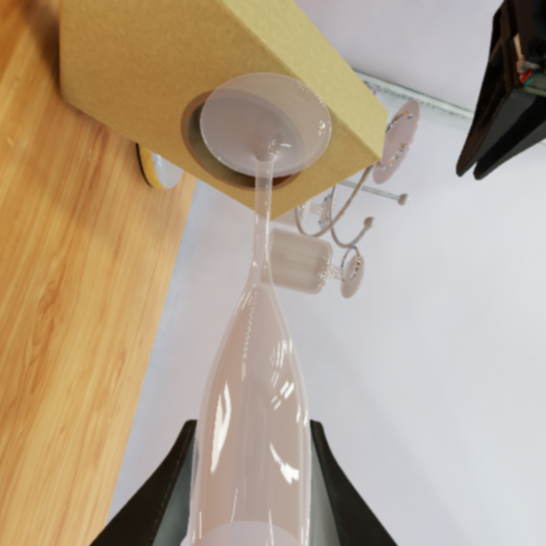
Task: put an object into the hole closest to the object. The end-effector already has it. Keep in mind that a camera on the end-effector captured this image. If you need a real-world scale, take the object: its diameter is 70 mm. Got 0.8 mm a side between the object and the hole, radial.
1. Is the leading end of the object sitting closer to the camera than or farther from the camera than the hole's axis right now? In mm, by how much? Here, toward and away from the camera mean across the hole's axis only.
29.2 mm closer
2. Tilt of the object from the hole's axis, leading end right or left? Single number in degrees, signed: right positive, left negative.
-10
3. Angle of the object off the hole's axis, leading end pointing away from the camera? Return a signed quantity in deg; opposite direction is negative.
-2
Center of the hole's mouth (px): (243, 150)
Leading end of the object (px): (265, 133)
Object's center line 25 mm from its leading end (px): (264, 176)
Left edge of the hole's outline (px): (187, 131)
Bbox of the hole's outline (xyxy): [187, 96, 298, 187]
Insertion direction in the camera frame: [0.19, -0.96, 0.19]
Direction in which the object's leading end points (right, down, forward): [0.04, -0.99, 0.12]
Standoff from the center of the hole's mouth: 9.6 mm
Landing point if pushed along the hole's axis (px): (269, 119)
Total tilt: 10 degrees
